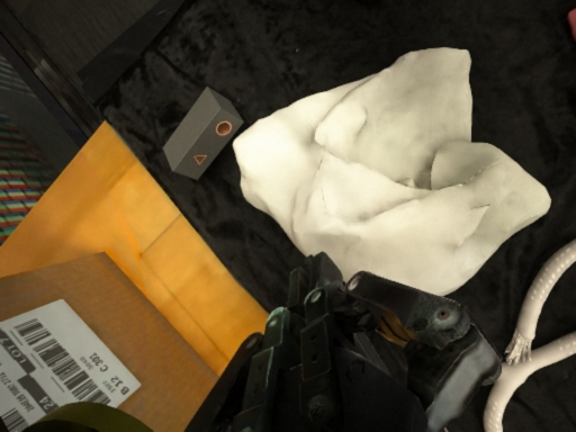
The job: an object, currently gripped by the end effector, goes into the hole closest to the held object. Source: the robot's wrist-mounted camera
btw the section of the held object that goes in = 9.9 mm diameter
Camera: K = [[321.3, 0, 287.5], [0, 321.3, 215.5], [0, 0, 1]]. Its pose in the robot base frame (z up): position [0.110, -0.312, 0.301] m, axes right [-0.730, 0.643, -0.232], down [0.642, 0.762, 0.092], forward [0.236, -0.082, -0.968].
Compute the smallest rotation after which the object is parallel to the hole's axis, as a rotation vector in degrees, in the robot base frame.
[22, -3, 6]
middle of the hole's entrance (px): x=223, y=128
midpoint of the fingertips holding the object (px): x=316, y=275
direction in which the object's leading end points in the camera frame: [-0.52, -0.84, 0.16]

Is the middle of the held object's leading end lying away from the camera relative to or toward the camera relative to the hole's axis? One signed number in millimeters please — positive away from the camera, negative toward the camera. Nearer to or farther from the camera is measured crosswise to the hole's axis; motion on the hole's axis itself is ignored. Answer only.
1.7

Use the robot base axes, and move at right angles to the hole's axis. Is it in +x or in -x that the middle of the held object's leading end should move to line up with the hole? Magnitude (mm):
+x, 2.2 mm
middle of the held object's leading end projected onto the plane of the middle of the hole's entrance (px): x=227, y=128

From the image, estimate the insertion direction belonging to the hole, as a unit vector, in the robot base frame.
[0.00, -0.88, -0.48]
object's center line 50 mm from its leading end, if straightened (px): x=353, y=329
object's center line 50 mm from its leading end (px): x=352, y=329

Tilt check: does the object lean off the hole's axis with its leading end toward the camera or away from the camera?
toward
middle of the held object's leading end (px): x=307, y=256
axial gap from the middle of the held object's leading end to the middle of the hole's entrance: 140.0 mm
